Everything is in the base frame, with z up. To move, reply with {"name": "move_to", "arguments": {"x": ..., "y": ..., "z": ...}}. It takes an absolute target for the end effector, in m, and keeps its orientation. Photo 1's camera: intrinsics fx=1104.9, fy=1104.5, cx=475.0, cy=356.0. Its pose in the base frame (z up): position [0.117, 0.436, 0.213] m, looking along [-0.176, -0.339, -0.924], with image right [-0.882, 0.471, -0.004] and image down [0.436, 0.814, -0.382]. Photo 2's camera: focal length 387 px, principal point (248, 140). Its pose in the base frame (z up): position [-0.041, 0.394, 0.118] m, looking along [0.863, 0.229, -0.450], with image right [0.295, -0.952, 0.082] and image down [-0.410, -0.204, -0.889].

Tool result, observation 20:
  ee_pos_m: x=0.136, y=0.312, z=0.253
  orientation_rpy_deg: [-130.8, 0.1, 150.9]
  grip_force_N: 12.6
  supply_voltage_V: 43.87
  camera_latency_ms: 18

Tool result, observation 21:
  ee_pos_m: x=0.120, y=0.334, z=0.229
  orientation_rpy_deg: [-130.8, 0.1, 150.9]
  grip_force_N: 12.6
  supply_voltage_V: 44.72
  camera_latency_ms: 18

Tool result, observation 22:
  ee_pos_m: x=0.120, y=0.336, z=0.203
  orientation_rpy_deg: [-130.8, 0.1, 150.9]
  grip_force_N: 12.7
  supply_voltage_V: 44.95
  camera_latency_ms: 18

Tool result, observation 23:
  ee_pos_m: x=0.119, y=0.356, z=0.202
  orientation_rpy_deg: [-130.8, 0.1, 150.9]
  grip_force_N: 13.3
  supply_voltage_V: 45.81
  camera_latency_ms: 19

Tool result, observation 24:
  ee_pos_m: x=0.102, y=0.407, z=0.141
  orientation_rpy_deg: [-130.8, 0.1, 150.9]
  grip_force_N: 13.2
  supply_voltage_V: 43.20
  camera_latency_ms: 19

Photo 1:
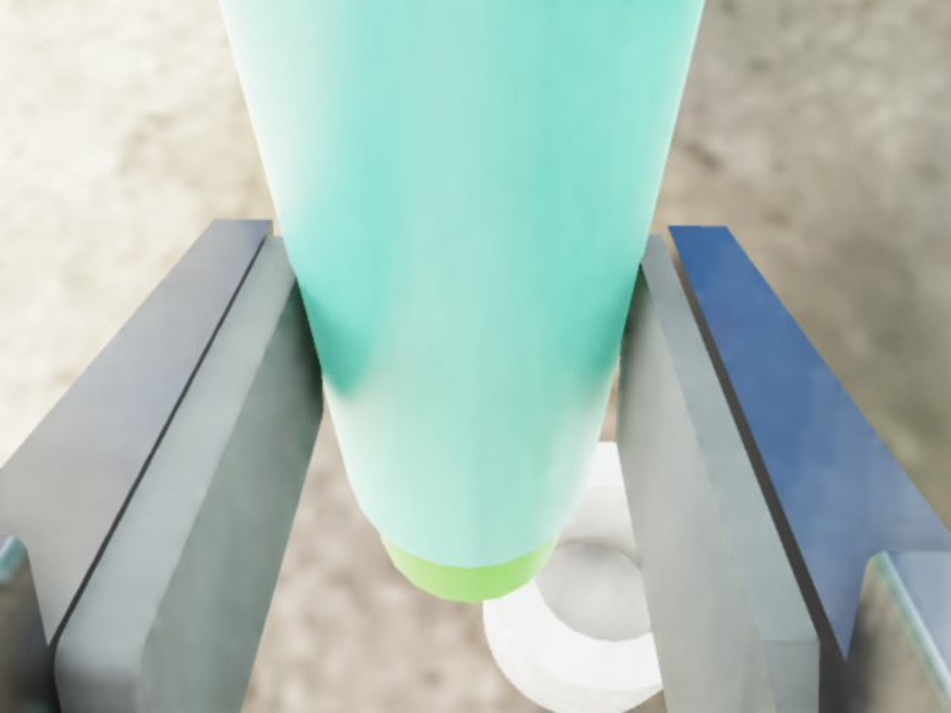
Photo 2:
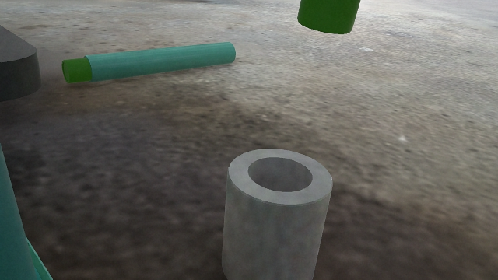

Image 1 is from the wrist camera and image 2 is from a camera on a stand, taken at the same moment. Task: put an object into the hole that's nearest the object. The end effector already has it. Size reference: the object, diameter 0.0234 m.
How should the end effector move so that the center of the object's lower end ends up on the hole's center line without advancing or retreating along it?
{"name": "move_to", "arguments": {"x": 0.081, "y": 0.412, "z": 0.141}}
